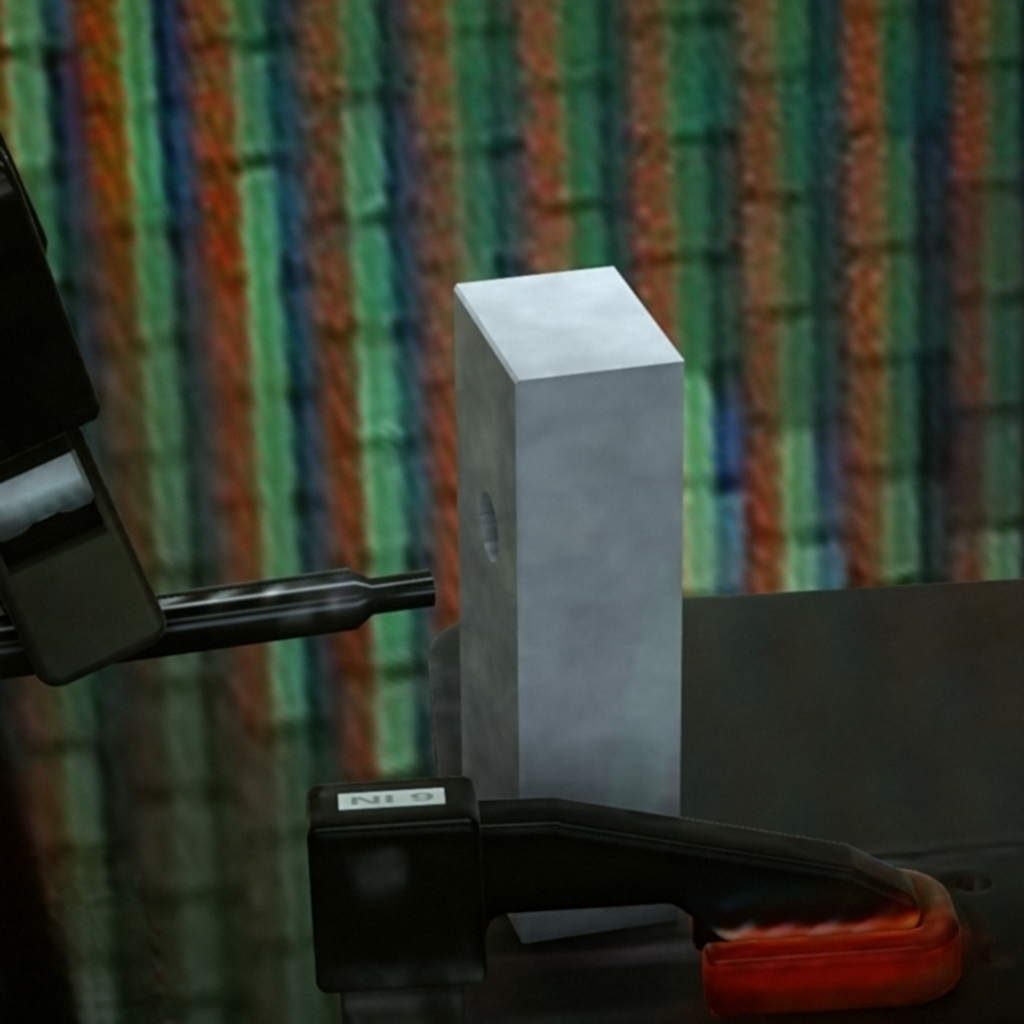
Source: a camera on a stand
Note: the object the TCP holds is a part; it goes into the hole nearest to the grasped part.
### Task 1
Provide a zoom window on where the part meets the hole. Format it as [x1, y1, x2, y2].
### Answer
[240, 420, 550, 730]
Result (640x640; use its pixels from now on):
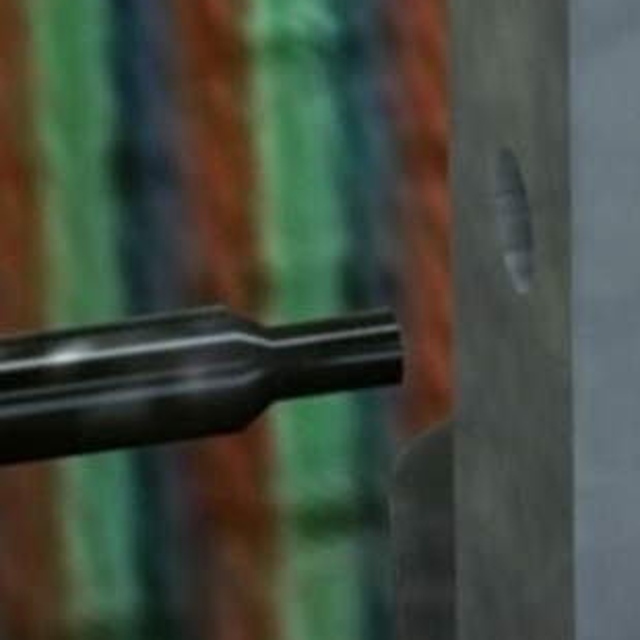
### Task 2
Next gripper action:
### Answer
Shift the part 8.5 mm up in the image. Then guide it straight in.
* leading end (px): (394, 346)
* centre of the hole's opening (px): (514, 220)
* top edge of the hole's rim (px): (504, 146)
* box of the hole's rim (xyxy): [495, 146, 533, 294]
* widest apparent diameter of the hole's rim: 149 px
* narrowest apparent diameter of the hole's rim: 33 px
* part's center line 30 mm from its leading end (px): (15, 399)
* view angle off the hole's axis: 77 deg
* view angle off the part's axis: 78 deg
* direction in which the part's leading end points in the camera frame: [0.96, -0.13, 0.23]
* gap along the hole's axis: 10.9 mm
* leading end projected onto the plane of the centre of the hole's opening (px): (529, 329)
